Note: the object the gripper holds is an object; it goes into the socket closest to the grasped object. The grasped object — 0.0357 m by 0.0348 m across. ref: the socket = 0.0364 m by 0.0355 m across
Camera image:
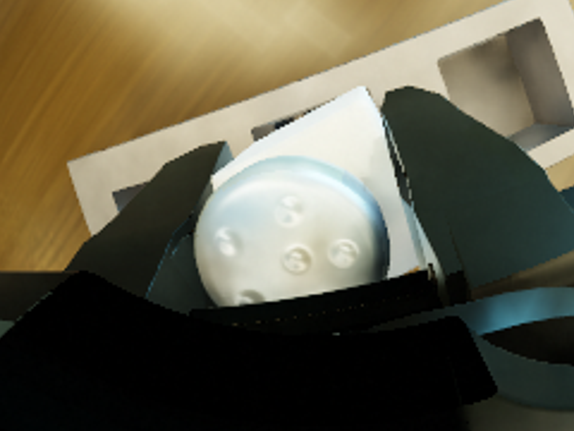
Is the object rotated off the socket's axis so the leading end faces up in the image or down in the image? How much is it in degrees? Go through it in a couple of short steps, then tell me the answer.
Leading end at [336, 170]
50 mm back along its center line: [327, 220]
If it were straight, that would be at [322, 215]
The difference has a component of 4.8 px down in the image
At about 5.81 px/mm, that's 4.8 / 5.81 = 0.8 mm
Its tail end leans asin(0.8 / 50) = 1° that way, so its leading end points up in the image
Final answer: Up, 1°

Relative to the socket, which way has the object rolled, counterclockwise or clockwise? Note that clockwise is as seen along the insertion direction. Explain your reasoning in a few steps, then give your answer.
Across its leading end, its midline runs from [280, 199] to [393, 139]
Matched to the socket, that would run from [276, 191] to [397, 147]
So it's rolled about 8° counterclockwise
Final answer: Counterclockwise

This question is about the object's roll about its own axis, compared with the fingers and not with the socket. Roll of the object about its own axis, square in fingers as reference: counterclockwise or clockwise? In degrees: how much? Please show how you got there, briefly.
Across its leading end, its midline runs from [280, 199] to [393, 139]
Square in the fingers, that would run from [274, 185] to [399, 153]
So it's rolled about 14° counterclockwise
Final answer: Counterclockwise, 14°

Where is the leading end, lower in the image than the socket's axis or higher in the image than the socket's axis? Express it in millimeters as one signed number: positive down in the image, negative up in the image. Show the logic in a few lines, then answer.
Leading end at [336, 170], socket at [328, 167]
Gap along the axis ≈ 1.2 mm
Pushed straight in, it lands at [336, 170]
Its miss has a component of 2.0 px down in the image
Scale that way ≈ 3.53 px/mm
Offset = 2.0 / 3.53 = 0.6 mm
Final answer: 0.6

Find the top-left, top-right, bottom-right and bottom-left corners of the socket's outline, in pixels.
[247, 129], [367, 85], [412, 202], [291, 244]

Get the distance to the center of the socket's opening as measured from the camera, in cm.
12.3 cm

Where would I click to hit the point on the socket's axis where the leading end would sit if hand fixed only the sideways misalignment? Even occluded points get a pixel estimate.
[328, 168]
